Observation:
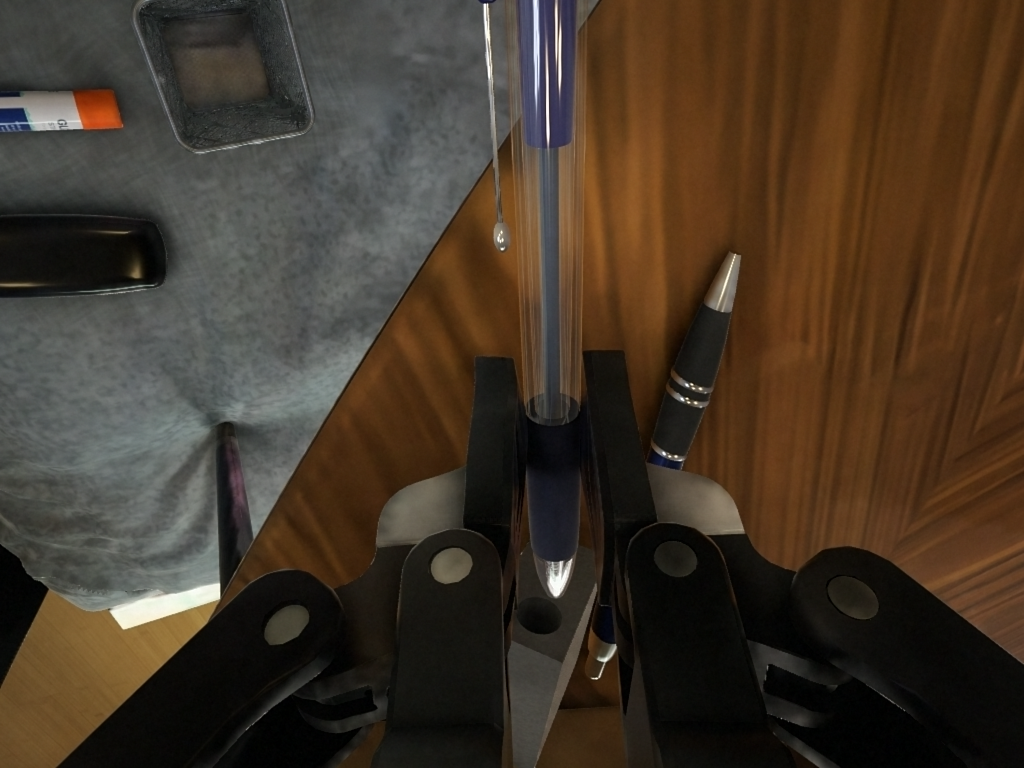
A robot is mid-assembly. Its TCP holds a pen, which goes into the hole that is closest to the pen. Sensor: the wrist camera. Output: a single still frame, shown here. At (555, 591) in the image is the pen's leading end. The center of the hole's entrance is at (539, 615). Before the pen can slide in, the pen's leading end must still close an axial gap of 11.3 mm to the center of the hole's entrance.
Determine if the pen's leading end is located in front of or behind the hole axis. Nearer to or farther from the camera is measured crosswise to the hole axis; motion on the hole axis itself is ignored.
in front
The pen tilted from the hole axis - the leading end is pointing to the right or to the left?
right
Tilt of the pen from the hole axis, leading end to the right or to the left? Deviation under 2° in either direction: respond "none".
right
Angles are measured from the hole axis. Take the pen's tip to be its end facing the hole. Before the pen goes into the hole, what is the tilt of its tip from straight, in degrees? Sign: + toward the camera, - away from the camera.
-12°
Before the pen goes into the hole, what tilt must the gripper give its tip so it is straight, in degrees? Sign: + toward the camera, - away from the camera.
+12°
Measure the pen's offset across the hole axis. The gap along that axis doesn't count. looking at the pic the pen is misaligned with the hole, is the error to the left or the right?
to the right
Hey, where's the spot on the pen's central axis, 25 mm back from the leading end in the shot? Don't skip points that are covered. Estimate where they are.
(554, 520)
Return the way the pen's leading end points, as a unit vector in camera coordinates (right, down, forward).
[0.05, 0.77, 0.63]
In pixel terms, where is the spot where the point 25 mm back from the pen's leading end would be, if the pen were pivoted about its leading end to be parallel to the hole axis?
(575, 507)
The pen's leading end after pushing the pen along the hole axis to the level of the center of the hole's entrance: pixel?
(546, 625)
